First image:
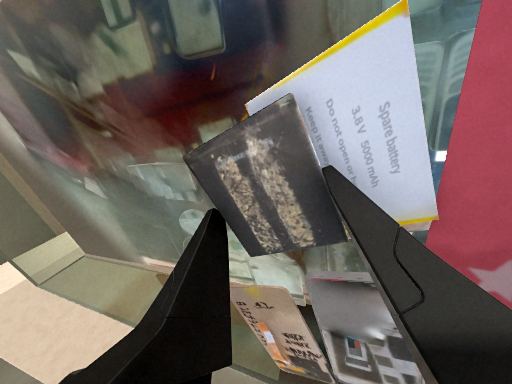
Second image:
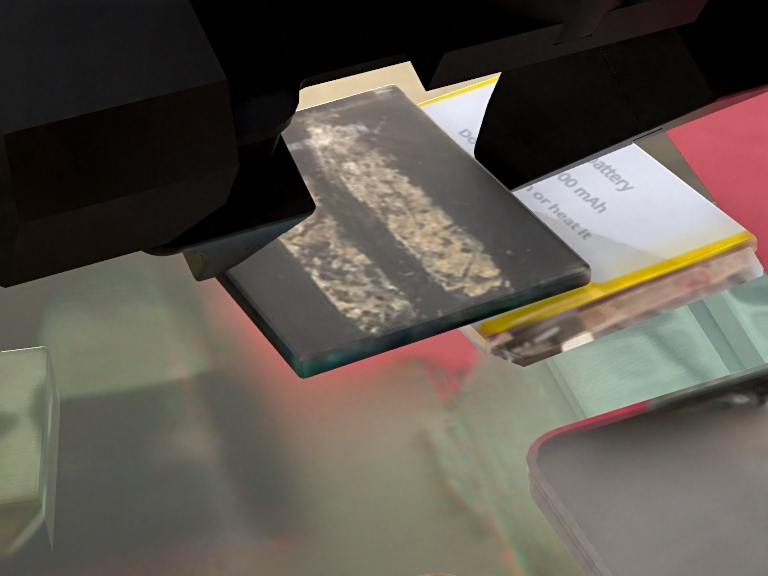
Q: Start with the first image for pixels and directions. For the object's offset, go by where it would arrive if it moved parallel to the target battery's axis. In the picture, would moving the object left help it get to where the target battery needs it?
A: No
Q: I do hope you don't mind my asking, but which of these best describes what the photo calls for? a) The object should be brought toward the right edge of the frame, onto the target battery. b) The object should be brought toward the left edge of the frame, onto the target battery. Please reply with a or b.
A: a
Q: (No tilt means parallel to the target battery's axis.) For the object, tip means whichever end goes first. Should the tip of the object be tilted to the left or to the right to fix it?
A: The tip should be tilted to the right.
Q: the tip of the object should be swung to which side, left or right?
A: right
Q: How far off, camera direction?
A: 24 mm too far from the camera.
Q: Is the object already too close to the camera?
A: No
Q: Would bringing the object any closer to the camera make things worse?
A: No
